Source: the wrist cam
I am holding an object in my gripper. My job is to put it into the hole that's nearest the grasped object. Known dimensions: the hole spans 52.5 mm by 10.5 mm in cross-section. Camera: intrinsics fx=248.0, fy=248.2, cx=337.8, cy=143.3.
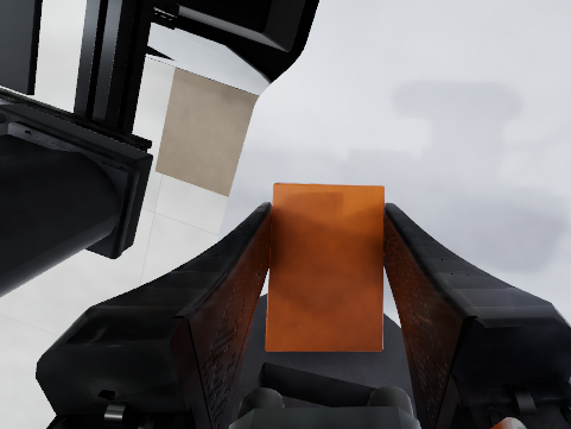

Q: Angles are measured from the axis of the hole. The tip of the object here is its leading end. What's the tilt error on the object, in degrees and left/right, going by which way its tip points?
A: 10.9° right
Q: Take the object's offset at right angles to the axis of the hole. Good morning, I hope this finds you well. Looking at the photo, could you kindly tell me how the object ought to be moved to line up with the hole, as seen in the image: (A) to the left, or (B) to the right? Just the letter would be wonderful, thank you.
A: B
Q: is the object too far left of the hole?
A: yes
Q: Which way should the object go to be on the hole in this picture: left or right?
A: right
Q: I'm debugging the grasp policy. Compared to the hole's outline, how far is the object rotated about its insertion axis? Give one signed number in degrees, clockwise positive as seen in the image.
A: -5.2°
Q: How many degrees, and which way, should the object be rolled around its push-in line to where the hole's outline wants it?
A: 5.2° clockwise.
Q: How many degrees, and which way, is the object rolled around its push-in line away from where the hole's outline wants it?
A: 5.2° counterclockwise.
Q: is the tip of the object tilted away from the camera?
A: no
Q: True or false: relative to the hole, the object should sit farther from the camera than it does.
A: False
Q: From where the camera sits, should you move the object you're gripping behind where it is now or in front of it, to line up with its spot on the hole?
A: In front
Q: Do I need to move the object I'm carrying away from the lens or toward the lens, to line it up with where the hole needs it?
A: I need to move it toward the lens.
